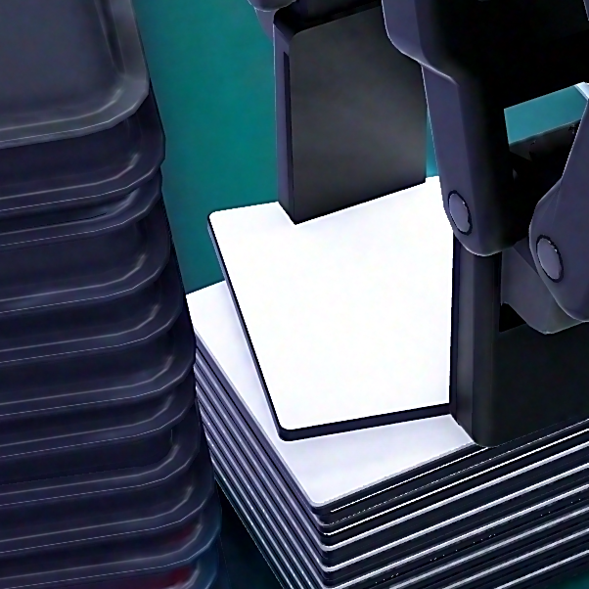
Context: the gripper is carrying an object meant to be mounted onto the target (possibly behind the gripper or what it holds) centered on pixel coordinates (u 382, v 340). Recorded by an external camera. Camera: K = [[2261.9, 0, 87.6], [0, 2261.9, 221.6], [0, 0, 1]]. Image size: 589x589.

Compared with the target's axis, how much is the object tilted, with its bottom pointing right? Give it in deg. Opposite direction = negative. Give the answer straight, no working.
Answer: -5

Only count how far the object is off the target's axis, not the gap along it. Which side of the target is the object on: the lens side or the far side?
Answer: the far side

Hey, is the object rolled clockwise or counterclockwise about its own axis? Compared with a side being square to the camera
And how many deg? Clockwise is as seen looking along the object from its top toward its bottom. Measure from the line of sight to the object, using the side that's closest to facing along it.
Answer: 17° counterclockwise

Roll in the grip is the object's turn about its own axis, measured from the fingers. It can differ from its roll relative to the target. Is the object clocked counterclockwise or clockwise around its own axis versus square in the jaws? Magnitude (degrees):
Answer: 13° clockwise

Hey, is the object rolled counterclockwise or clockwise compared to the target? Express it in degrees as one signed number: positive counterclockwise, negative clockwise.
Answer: -12

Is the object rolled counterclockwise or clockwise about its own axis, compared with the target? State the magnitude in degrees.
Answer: 12° clockwise

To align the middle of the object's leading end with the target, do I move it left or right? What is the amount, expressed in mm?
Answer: 2.3 mm left

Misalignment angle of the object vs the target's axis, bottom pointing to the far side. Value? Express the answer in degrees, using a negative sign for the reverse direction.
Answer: -1

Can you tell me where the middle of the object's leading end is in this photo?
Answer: (395, 302)

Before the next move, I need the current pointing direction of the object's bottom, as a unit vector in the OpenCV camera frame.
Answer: [0.06, 0.77, 0.63]

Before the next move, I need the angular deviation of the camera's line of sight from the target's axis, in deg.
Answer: 46

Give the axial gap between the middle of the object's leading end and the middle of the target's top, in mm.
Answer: 4.3

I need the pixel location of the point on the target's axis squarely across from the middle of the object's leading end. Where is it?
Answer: (380, 319)

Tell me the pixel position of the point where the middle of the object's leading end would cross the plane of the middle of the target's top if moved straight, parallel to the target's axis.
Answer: (397, 324)
